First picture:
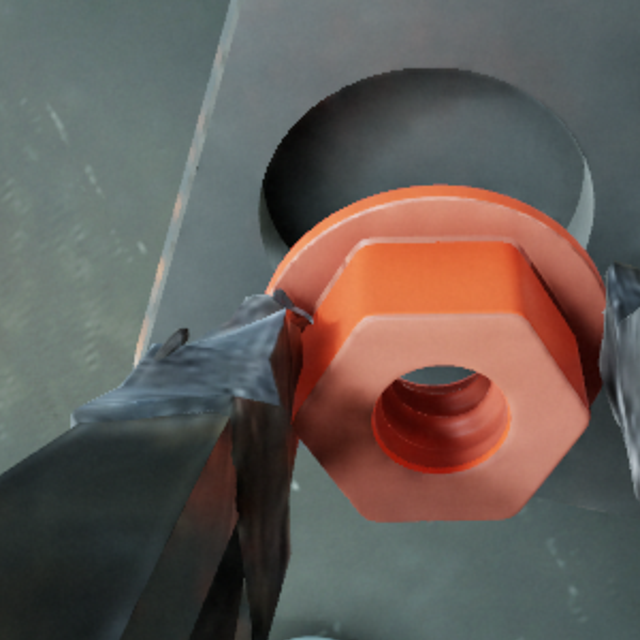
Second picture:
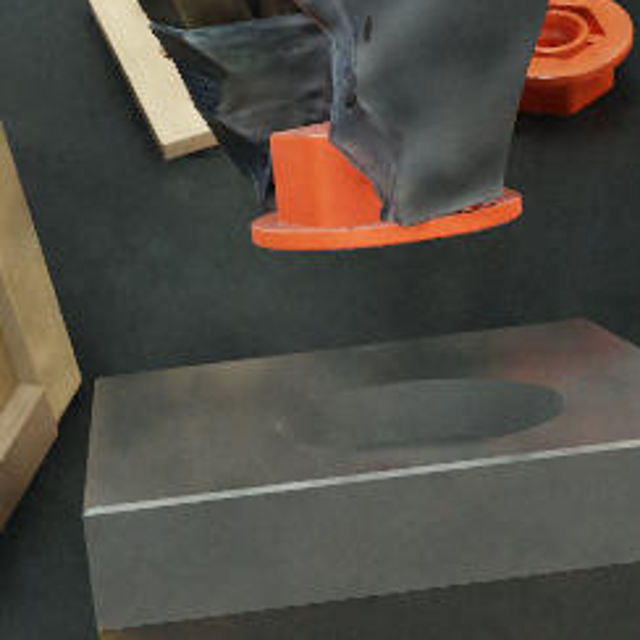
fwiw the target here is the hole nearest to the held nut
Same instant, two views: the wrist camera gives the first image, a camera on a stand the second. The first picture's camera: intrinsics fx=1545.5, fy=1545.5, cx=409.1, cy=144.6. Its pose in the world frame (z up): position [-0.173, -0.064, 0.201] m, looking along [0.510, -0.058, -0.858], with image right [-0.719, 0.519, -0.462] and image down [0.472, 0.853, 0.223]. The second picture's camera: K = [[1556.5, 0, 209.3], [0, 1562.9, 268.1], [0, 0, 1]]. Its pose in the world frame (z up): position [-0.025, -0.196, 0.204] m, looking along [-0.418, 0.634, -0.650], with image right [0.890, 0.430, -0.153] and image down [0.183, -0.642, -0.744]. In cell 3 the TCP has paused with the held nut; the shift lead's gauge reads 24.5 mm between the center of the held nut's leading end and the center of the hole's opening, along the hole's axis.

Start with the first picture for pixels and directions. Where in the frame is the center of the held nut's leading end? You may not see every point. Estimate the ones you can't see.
(435, 332)
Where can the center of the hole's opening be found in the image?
(426, 216)
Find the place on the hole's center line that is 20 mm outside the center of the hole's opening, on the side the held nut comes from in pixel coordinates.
(435, 324)
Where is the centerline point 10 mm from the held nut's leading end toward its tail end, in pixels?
(439, 397)
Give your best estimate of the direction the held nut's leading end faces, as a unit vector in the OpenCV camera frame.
[-0.03, -0.49, 0.87]
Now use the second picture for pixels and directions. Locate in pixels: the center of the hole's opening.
(419, 411)
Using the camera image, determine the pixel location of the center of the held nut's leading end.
(386, 229)
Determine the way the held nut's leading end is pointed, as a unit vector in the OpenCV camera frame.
[0.13, 0.98, 0.14]
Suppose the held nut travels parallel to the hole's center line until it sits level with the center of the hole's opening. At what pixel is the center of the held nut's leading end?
(404, 415)
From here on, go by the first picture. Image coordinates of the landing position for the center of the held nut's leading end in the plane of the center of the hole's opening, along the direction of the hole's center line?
(424, 197)
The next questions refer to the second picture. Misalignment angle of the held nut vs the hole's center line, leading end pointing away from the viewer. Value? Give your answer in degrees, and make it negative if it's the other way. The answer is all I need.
1
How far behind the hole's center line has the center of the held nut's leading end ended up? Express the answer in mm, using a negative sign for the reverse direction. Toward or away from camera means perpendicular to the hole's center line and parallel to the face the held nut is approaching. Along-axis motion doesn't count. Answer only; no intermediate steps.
-1
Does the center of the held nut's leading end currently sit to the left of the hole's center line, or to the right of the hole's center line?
Left
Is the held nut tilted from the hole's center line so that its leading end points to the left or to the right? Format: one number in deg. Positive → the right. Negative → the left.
1
